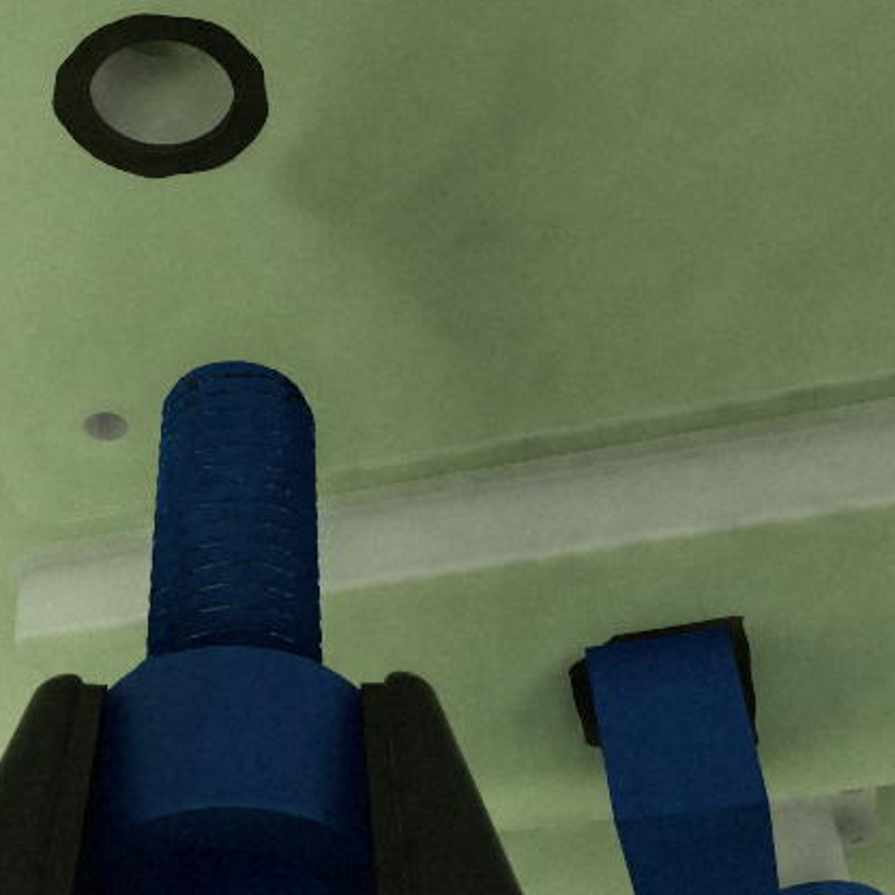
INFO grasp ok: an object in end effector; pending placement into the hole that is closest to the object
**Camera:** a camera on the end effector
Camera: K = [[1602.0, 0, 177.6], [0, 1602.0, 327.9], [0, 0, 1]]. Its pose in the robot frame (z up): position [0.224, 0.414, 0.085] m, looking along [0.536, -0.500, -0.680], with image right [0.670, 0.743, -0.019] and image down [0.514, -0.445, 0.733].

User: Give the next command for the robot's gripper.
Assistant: Swing the object's rear end 6 degrees to the far side, pivoting on its leading end. Shift the object 4.7 mm left and 5.6 mm to the near side. Then guide it straight in.
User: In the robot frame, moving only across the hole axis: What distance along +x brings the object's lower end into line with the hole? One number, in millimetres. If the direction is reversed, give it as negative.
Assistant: -7.3
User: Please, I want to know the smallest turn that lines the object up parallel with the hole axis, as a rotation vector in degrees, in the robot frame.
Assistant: [3, 5, 0]
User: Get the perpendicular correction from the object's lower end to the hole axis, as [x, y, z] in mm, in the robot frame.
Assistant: [-7.3, 0.3, 0.0]
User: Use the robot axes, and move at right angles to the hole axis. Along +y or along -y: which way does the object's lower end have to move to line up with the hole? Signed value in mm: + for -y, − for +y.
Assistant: -0.3
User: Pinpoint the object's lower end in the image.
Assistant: (238, 415)
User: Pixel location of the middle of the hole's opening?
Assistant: (161, 99)
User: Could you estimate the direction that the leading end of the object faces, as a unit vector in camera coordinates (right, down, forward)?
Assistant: [0.03, -0.66, 0.75]
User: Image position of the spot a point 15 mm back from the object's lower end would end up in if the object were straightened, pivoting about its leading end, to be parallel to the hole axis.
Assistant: (240, 654)
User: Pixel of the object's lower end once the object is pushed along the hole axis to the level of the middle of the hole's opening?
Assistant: (236, 170)
